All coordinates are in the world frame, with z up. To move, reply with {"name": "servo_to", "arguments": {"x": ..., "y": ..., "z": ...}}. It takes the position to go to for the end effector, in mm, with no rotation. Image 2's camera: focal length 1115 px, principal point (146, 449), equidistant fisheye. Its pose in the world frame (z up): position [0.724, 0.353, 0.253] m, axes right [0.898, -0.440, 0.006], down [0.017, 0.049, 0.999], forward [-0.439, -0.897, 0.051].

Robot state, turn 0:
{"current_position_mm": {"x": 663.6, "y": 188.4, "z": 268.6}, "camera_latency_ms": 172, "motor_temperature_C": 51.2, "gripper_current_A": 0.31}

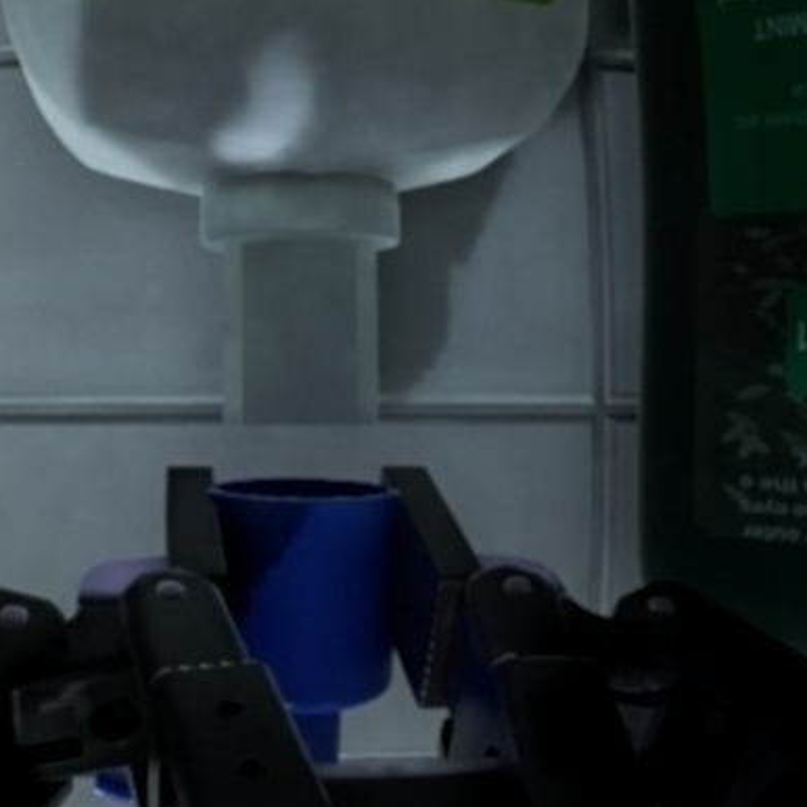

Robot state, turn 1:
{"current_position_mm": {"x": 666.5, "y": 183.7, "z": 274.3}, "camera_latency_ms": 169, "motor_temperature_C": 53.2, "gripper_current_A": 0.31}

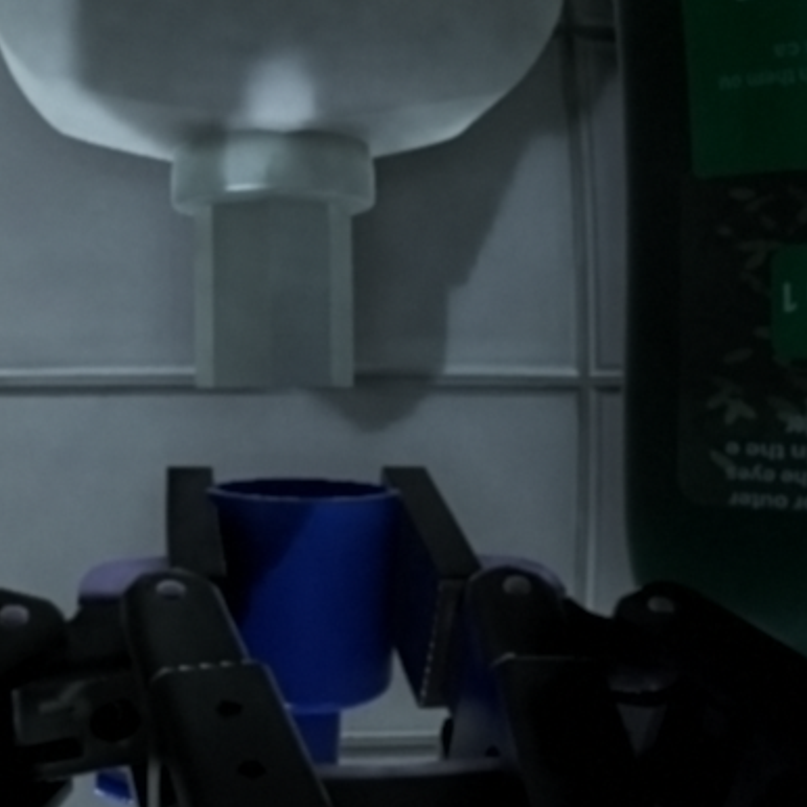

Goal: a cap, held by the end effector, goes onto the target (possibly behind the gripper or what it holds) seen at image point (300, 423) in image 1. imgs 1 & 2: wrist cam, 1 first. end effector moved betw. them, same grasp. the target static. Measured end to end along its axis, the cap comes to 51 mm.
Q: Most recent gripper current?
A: 0.31 A

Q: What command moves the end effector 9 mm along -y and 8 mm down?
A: {"name": "servo_to", "arguments": {"x": 666.5, "y": 174.7, "z": 266.3}}

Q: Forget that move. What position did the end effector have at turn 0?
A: {"x": 663.6, "y": 188.4, "z": 268.6}

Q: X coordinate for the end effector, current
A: 666.5
